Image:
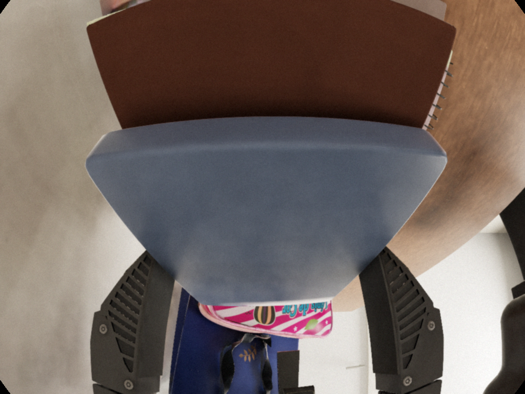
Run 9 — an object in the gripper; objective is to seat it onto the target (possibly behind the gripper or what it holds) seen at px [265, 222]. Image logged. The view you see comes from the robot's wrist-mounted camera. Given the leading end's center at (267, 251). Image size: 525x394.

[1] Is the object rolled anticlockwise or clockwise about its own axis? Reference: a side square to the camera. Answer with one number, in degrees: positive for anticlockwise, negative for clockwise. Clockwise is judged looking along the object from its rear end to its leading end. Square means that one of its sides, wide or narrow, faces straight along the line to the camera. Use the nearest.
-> -2
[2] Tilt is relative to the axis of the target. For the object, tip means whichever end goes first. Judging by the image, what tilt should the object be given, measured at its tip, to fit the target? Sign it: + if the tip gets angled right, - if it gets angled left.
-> 6°
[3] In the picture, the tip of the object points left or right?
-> left
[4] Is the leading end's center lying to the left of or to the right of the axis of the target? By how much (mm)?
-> 2 mm right
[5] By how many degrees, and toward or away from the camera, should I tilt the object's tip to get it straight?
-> 2 degrees, toward the camera.
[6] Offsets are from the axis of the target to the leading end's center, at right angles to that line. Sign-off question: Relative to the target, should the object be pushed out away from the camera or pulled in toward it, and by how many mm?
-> In toward the camera, 10 mm
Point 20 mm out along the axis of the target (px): (262, 259)
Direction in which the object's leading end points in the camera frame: [-0.02, -0.76, 0.65]
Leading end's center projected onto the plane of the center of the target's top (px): (268, 232)
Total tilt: 6 deg
